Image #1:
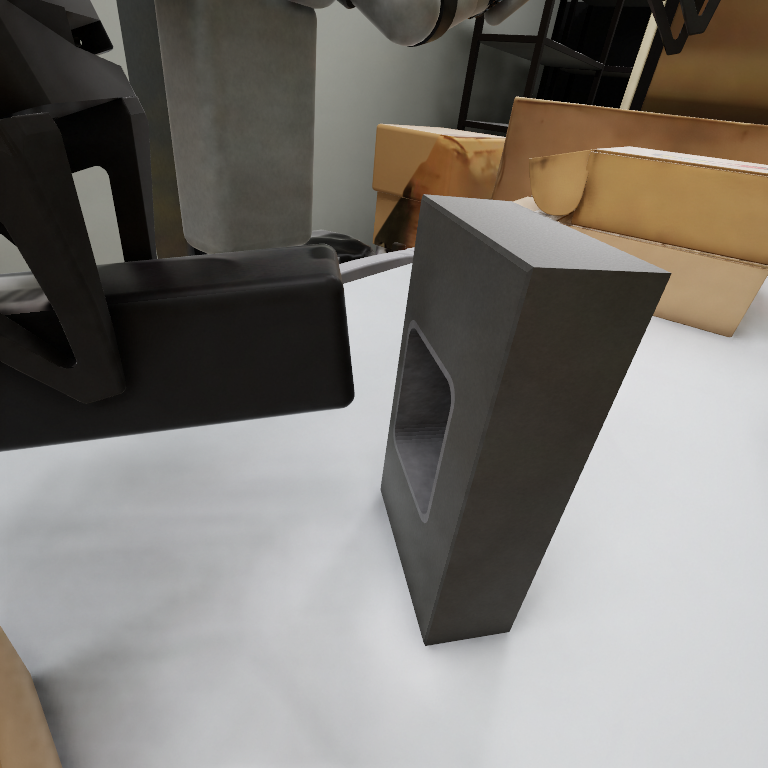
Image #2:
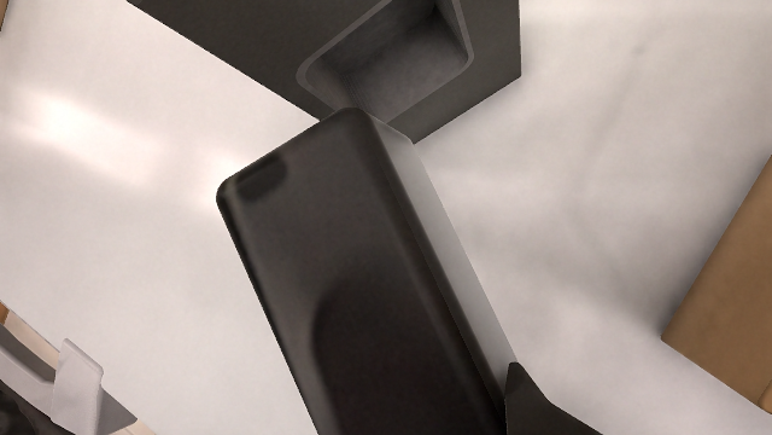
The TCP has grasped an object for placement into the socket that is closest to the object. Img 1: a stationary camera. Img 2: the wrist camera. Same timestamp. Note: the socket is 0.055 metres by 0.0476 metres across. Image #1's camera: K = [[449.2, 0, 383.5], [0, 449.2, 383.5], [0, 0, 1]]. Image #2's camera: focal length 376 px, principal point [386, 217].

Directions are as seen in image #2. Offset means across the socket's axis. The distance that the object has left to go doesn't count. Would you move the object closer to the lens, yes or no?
No
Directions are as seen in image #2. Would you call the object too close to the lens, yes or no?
Yes
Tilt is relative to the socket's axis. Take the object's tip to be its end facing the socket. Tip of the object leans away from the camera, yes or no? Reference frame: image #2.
No
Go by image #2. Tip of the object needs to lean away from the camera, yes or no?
Yes
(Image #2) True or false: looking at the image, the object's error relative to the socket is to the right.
False
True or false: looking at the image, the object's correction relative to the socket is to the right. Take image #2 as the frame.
True
